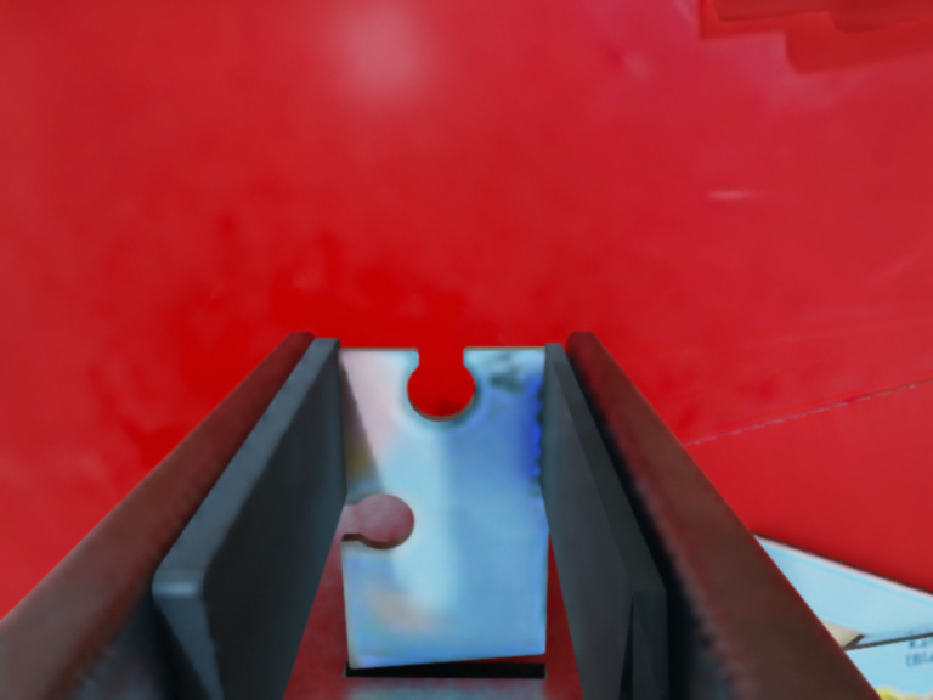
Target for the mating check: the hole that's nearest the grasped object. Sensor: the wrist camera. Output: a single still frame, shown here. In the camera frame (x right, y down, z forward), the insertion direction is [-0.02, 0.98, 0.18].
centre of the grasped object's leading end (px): (446,660)
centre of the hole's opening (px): (445,669)
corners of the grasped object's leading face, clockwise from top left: (350,659), (539,652), (541,661), (349,669)
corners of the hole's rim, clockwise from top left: (345,661), (545,663), (548,678), (341,677)
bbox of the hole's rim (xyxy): [341, 661, 548, 678]
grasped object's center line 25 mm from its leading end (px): (446,519)
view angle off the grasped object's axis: 45°
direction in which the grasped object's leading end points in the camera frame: [-0.01, 0.95, 0.30]
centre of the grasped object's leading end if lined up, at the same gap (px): (445,658)
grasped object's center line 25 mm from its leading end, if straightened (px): (447,508)
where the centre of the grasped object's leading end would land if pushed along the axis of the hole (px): (446,672)

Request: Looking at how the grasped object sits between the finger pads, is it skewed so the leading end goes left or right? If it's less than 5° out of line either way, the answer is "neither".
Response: neither

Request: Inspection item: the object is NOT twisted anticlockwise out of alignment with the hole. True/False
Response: False

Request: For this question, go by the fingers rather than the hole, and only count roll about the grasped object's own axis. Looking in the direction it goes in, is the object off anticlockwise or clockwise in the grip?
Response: anticlockwise

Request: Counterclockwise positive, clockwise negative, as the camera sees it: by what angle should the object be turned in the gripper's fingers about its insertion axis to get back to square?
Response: -3°

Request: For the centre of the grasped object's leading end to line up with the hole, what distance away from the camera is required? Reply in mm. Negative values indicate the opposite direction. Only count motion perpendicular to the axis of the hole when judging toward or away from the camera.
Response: 0.5

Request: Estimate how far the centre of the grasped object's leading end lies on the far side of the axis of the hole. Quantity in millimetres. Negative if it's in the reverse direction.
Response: -0.5

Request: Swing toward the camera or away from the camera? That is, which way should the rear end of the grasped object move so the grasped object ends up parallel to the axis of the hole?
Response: away

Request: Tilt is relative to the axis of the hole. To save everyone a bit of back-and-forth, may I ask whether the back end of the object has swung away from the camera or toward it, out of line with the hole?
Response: Toward
